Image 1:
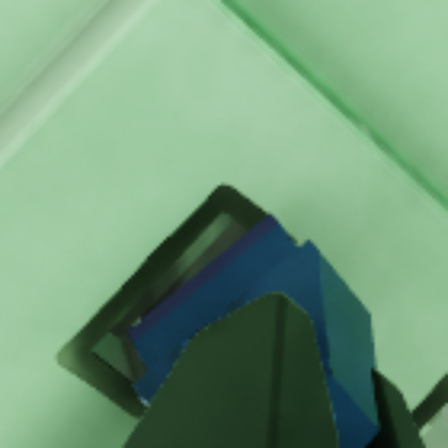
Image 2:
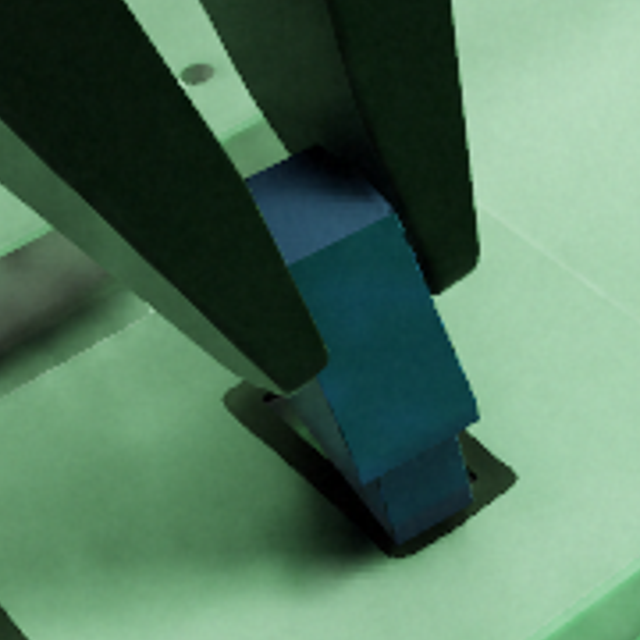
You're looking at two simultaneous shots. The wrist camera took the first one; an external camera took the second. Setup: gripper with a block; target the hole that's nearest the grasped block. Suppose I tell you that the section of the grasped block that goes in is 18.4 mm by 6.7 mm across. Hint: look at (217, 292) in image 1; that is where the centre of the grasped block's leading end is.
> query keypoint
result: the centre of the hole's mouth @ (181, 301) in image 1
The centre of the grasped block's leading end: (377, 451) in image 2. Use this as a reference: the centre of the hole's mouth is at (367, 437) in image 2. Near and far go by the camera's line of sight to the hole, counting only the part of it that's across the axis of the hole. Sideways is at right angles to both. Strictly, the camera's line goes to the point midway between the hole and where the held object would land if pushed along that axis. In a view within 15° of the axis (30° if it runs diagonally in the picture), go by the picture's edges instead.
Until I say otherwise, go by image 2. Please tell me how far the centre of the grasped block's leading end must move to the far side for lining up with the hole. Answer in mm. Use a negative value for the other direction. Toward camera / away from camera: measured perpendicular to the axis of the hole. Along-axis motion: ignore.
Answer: 3.5
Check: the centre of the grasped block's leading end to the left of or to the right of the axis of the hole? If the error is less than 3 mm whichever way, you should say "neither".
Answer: neither
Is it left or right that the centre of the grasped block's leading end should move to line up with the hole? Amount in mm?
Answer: 0.6 mm left
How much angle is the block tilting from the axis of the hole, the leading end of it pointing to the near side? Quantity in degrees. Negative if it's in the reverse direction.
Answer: -1.9
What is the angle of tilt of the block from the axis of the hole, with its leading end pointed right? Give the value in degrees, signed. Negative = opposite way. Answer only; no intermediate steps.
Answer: 3.5
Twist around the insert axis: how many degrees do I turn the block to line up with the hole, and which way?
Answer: 8.2°, counterclockwise
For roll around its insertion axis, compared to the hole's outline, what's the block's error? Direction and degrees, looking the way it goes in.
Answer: Clockwise 8.2°
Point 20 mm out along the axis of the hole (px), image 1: (235, 407)
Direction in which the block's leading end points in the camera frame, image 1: [-0.33, -0.30, 0.90]
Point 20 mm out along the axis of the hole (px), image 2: (324, 245)
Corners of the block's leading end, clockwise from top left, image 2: (286, 401), (359, 362), (475, 503), (398, 547)
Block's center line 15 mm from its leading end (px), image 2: (335, 315)
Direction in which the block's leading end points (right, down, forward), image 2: [0.08, 0.65, 0.76]
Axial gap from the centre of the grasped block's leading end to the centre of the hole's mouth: 1.8 mm
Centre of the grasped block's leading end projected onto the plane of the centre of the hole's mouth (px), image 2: (381, 467)
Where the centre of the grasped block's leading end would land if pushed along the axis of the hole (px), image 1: (212, 283)
